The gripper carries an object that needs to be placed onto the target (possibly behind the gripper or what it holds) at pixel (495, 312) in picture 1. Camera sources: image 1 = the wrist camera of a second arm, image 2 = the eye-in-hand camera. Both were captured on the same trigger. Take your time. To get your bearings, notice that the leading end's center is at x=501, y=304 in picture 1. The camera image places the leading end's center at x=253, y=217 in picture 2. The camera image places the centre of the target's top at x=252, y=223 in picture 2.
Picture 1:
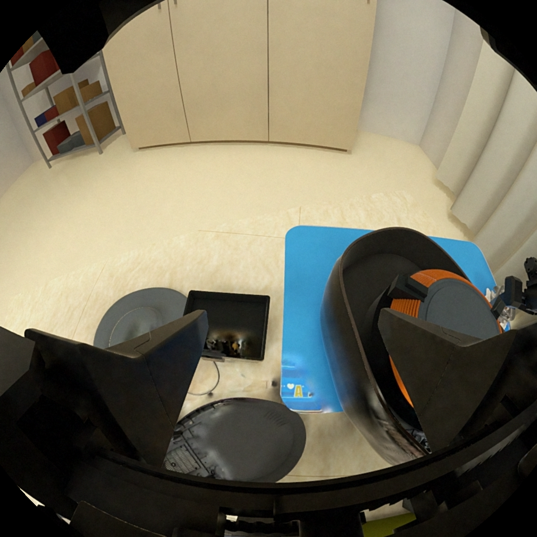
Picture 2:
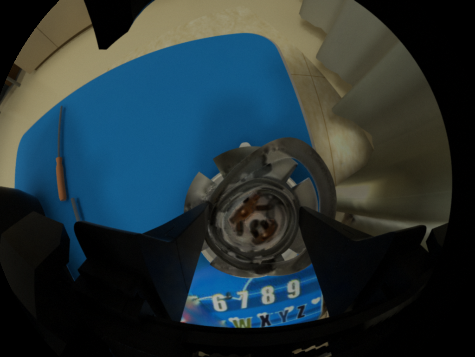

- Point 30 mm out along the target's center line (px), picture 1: x=503, y=307
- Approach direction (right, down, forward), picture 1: [0.00, 0.56, 0.83]
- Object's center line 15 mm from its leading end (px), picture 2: x=255, y=222
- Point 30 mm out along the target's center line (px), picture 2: x=256, y=229
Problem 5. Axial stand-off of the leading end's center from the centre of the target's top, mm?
Can't tell exactly from this far: roughly 0 to 45 mm. A closer look would help.
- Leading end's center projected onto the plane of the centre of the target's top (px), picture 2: x=250, y=213
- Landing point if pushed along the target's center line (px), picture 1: x=494, y=309
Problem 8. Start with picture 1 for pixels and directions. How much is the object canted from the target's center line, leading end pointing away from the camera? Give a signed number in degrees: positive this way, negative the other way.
3
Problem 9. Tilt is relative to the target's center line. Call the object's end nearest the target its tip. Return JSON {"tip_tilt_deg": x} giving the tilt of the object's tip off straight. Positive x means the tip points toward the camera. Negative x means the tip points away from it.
{"tip_tilt_deg": -3}
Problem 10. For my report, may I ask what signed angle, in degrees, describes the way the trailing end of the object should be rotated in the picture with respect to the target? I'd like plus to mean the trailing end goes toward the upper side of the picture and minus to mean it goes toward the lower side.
+7°
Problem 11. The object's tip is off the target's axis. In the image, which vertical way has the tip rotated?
Up
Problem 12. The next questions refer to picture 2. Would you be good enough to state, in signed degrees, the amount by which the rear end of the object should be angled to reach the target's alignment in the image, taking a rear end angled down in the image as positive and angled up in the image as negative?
-7°
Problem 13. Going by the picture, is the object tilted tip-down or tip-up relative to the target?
tip-up
